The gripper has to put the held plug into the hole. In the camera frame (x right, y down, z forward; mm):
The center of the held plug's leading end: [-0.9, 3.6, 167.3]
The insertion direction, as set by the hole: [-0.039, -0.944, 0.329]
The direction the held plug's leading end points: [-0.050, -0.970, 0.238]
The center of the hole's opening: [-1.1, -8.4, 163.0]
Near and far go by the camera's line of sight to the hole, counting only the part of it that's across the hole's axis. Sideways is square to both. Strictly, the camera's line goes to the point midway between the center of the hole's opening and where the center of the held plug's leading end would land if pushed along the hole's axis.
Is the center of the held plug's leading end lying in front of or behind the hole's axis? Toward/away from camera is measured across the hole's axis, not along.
Behind

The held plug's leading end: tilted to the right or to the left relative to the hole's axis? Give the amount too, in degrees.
Left, 1 degree

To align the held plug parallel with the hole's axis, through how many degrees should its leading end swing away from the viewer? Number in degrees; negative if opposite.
+5

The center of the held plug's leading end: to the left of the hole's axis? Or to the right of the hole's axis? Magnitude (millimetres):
Left, 0.2 mm
